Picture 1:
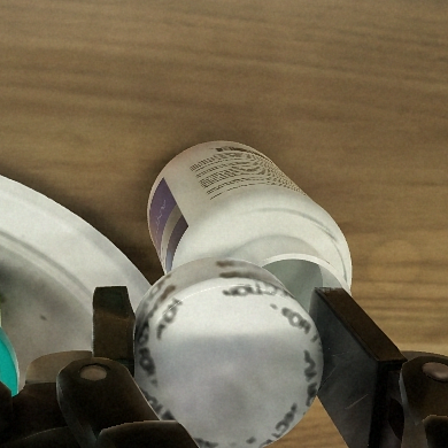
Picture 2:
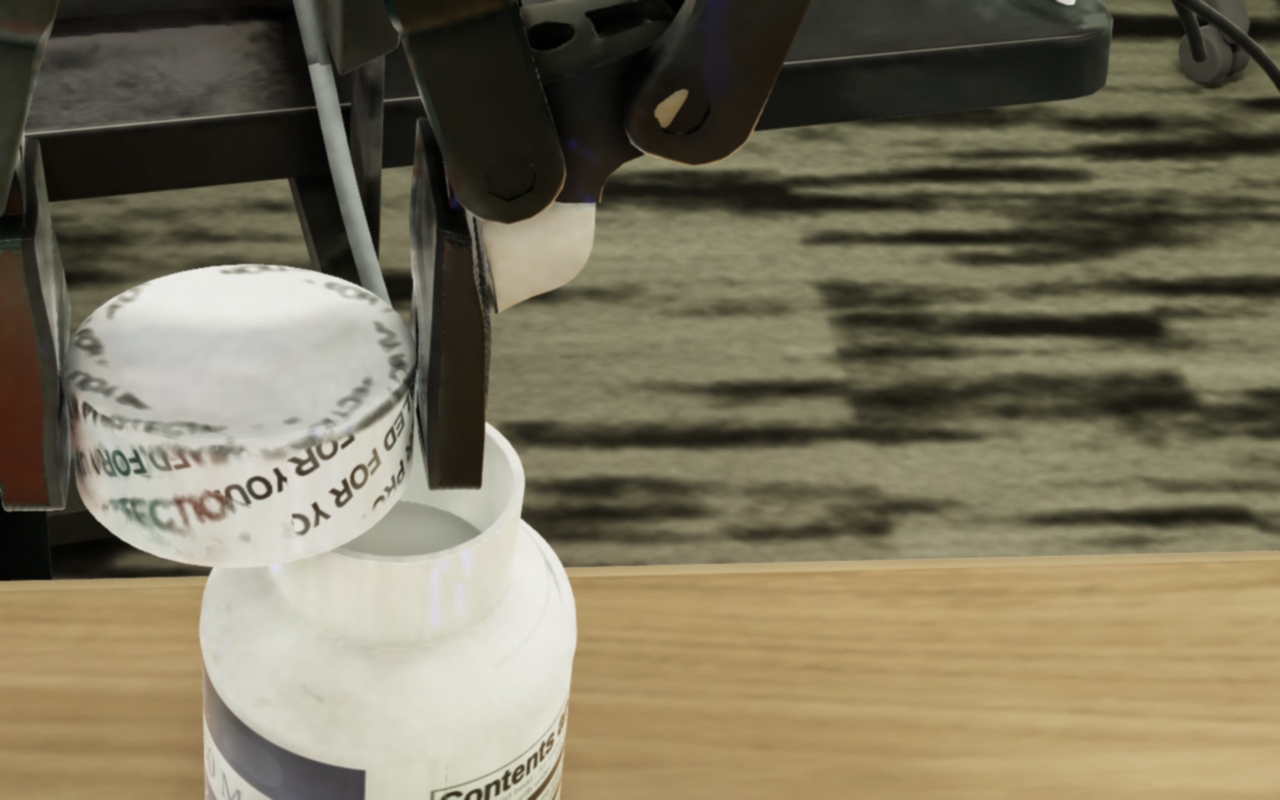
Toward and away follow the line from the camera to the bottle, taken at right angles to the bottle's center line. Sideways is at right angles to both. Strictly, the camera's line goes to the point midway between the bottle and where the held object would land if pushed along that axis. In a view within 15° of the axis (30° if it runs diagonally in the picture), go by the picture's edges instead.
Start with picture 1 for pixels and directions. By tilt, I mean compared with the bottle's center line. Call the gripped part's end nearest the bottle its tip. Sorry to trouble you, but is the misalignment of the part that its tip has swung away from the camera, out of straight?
Yes

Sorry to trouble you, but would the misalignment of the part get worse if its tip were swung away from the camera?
Yes

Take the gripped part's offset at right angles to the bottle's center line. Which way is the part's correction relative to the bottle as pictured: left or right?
Right

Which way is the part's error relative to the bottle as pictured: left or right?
Left
